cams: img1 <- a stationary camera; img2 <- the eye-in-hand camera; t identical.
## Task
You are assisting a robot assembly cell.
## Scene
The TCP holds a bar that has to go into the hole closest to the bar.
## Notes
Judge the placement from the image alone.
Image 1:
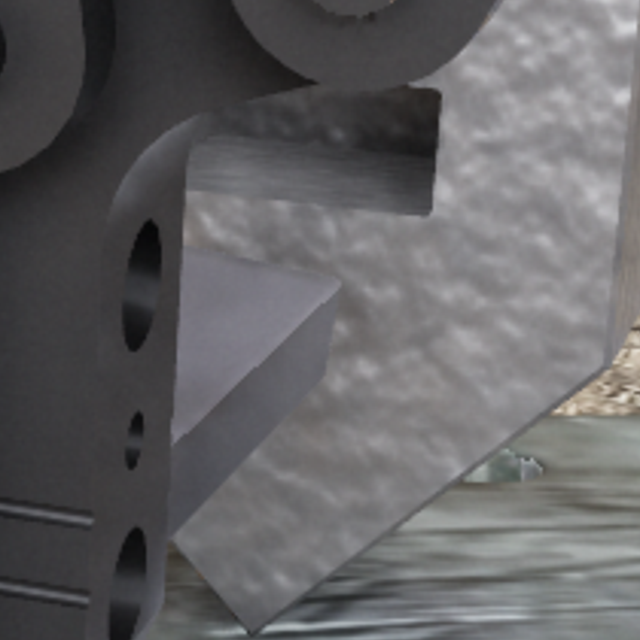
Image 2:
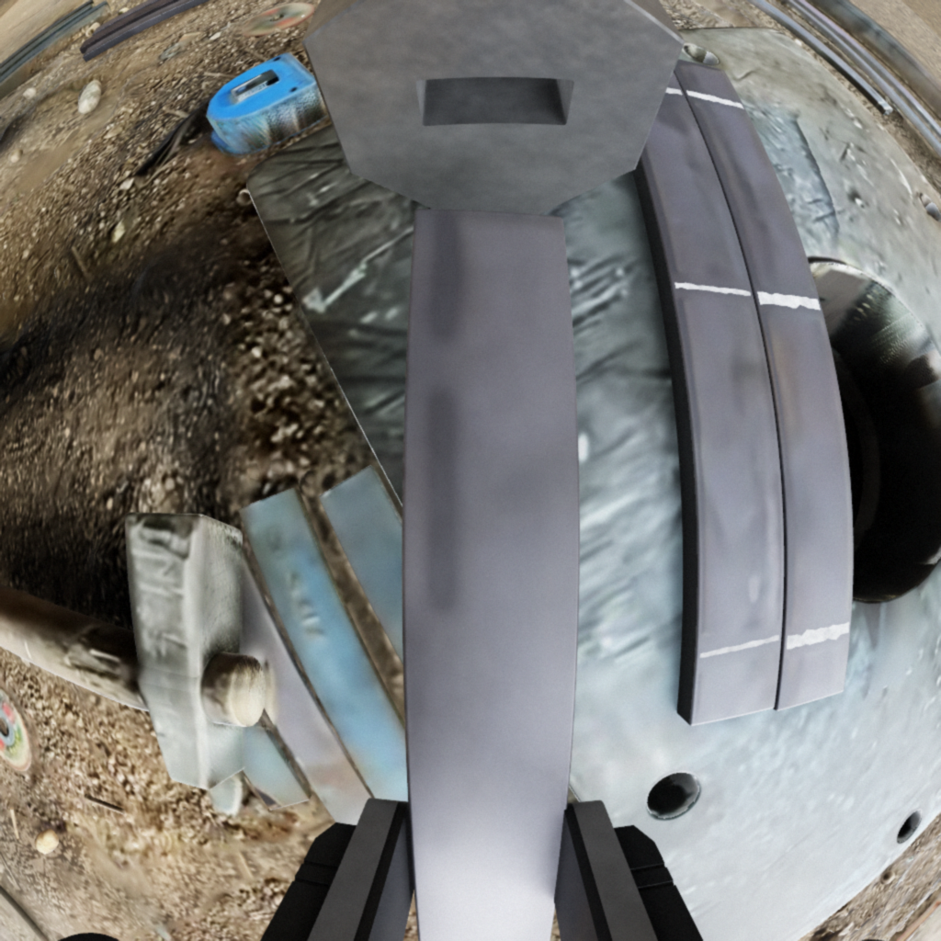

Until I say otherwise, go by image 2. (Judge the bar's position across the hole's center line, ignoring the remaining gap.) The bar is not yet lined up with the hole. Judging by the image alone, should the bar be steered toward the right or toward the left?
Toward the right
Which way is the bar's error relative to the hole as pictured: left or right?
Left
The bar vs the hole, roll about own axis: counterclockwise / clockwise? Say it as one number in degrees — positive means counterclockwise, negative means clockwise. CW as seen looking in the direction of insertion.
-5
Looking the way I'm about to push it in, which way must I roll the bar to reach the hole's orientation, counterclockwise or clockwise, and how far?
Counterclockwise, 5°.
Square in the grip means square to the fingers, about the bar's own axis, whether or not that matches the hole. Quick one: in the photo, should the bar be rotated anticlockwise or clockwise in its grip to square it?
It should be rotated anticlockwise in its grip.
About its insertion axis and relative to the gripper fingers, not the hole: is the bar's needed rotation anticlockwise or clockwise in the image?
anticlockwise
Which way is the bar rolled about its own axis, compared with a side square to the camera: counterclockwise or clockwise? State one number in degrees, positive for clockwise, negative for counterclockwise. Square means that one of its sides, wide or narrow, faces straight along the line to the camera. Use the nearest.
+6
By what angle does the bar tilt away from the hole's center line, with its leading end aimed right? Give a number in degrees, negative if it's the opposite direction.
+1
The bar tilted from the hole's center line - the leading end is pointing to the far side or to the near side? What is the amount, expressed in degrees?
0°
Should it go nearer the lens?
Yes
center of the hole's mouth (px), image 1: (287, 137)
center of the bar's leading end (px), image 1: (193, 297)
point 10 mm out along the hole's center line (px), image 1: (261, 156)
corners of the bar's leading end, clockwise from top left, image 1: (62, 215), (343, 277), (325, 380), (47, 316)
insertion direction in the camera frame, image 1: [0.24, -0.23, 0.94]
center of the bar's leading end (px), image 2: (487, 224)
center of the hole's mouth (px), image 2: (495, 101)
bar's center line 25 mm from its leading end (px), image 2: (489, 357)
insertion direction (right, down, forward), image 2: [-0.02, -0.99, 0.12]
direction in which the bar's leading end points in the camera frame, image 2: [0.00, -0.99, 0.11]
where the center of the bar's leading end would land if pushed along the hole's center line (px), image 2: (483, 138)
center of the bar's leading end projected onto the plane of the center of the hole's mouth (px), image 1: (255, 244)
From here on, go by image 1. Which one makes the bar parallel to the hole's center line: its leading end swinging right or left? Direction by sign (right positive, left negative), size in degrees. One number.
-1
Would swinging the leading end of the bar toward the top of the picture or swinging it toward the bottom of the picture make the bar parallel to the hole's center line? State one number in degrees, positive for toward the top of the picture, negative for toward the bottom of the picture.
0
